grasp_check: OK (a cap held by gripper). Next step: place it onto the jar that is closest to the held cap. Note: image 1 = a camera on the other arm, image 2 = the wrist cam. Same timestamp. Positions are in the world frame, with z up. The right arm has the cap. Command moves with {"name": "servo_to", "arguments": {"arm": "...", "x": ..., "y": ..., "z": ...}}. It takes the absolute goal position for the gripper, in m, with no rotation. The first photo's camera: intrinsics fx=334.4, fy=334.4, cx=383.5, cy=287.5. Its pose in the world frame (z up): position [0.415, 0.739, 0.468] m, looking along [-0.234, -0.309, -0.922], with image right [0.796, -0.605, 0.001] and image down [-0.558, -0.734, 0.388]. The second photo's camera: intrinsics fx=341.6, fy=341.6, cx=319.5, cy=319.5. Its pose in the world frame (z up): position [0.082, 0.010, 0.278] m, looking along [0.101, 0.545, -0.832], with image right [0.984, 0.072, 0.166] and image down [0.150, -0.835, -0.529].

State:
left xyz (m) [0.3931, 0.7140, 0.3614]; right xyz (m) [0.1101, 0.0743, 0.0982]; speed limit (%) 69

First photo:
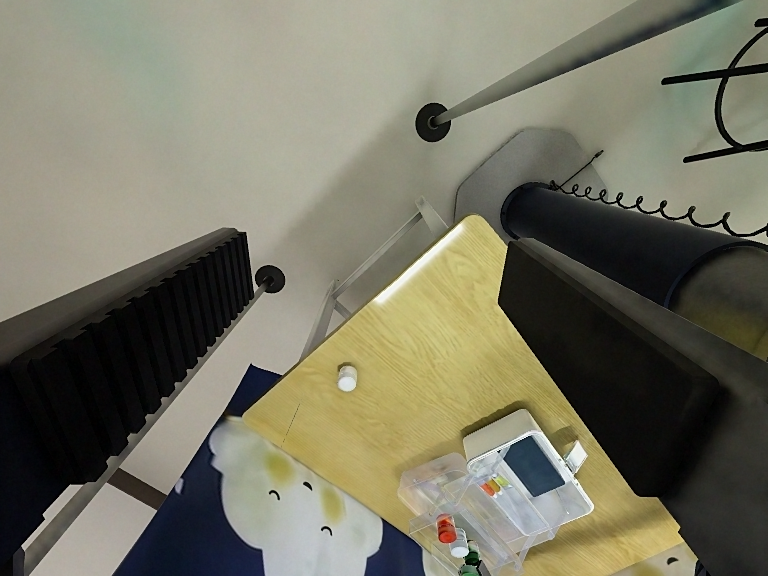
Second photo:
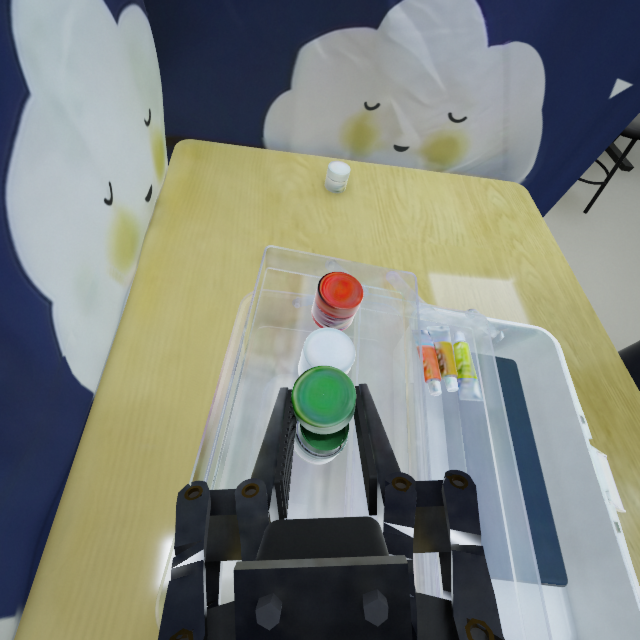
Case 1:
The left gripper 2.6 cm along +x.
{"name": "servo_to", "arguments": {"arm": "left", "x": 0.4191, "y": 0.7140, "z": 0.3614}}
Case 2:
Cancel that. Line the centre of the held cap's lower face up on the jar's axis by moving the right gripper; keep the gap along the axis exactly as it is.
{"name": "servo_to", "arguments": {"arm": "right", "x": 0.1133, "y": 0.0668, "z": 0.0982}}
